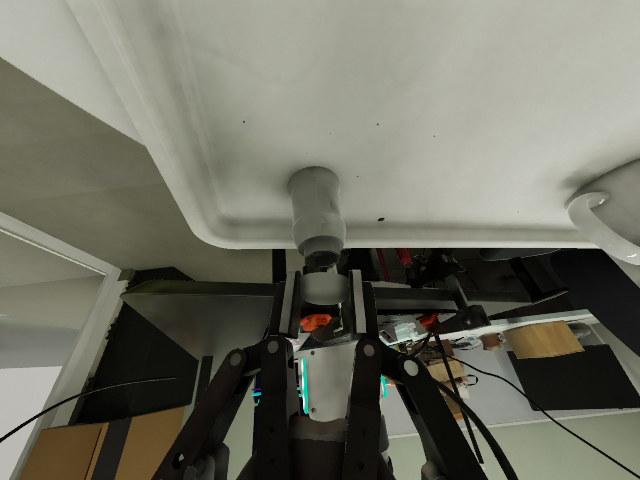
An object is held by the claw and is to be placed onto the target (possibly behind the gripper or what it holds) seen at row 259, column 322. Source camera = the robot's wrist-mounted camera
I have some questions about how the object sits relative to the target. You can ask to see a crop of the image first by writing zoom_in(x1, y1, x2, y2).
zoom_in(280, 210, 380, 310)
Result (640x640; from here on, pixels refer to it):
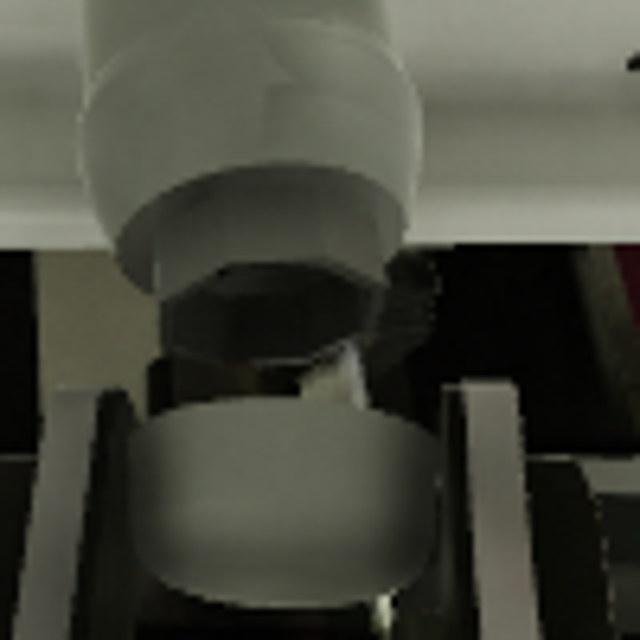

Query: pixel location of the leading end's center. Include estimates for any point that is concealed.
(284, 453)

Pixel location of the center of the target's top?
(271, 317)

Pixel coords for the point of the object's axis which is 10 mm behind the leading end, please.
(282, 555)

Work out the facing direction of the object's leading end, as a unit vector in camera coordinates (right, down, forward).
[0.03, -0.87, 0.48]

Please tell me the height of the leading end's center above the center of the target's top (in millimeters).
14.3

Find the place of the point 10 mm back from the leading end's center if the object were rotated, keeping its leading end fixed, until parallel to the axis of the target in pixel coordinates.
(296, 552)

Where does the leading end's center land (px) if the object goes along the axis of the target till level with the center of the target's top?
(268, 325)

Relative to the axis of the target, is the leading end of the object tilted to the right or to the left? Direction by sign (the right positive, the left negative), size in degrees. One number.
8.1

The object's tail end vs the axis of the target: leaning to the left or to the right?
Left

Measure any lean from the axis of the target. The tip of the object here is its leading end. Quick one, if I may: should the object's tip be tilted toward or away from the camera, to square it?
Away

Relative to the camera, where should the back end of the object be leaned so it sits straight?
Toward the camera
